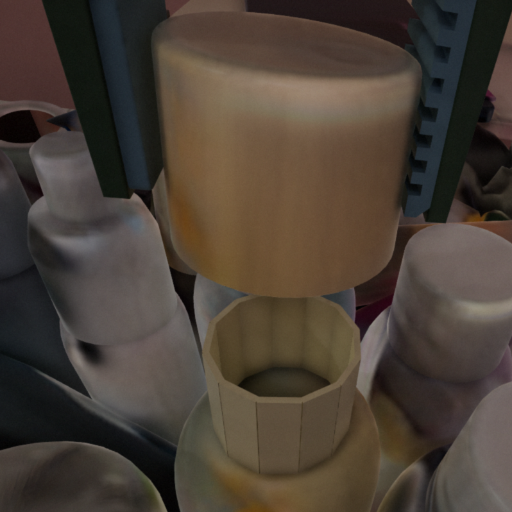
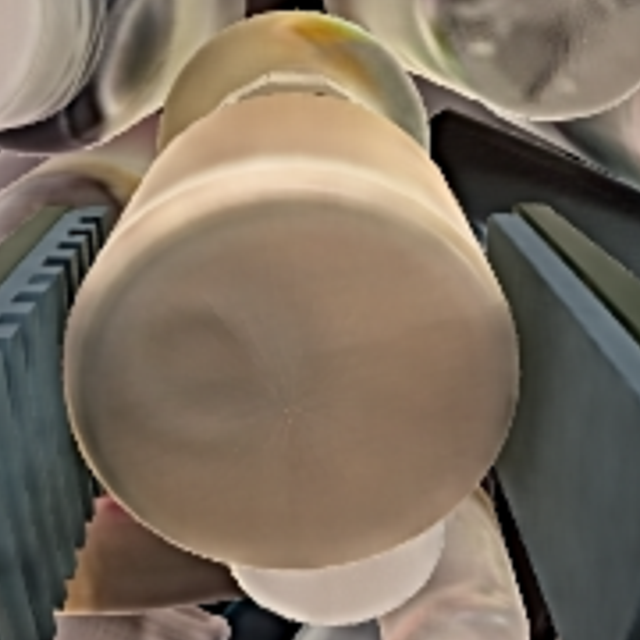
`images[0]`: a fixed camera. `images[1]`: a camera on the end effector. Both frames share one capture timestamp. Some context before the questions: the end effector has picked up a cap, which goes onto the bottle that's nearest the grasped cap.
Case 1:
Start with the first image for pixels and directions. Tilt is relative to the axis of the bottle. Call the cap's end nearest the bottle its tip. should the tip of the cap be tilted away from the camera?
yes

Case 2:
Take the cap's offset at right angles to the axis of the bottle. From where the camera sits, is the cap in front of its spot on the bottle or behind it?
behind

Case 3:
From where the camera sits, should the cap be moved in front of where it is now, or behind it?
in front

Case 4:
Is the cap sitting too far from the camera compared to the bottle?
Yes
